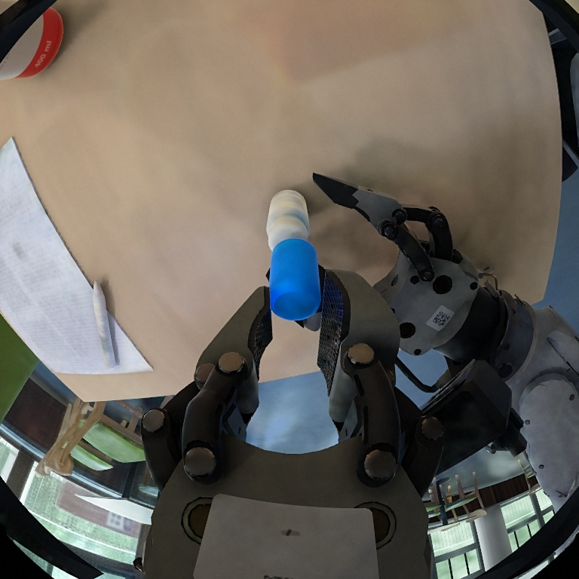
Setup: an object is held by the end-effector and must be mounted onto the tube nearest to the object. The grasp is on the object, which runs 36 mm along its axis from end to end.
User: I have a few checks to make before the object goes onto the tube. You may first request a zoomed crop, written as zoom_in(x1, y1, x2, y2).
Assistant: zoom_in(230, 230, 350, 350)
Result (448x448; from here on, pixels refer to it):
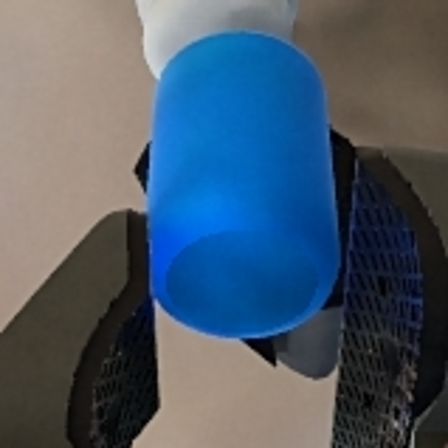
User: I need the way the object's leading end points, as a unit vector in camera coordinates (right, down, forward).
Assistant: [0.01, -0.69, 0.72]
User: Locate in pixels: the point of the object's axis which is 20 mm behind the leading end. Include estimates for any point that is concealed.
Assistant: (240, 194)
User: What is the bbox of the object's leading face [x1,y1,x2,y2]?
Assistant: [154, 30, 325, 165]
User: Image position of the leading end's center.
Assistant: (239, 100)
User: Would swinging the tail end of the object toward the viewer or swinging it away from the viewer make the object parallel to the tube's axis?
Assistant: toward
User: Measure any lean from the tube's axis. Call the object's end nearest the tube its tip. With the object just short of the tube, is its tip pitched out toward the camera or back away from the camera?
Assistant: Out toward the camera
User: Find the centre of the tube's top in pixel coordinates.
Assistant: (217, 45)
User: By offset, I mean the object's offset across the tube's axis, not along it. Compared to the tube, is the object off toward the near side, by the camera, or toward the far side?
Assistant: Toward the far side, 6 mm.
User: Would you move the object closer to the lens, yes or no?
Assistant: Yes
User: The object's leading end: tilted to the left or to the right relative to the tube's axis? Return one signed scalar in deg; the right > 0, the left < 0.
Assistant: +1
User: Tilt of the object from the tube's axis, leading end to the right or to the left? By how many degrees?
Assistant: right, 1 deg
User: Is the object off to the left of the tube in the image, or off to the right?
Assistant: It's off to the right.
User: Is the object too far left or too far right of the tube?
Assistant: right
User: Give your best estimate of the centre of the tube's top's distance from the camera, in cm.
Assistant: 15.7 cm
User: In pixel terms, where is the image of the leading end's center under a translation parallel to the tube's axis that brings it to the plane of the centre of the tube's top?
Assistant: (239, 84)
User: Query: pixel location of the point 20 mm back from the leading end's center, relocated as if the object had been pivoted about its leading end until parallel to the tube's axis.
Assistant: (242, 176)
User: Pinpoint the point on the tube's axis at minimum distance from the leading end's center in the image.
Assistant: (217, 61)
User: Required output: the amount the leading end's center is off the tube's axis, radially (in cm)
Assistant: 0.7 cm
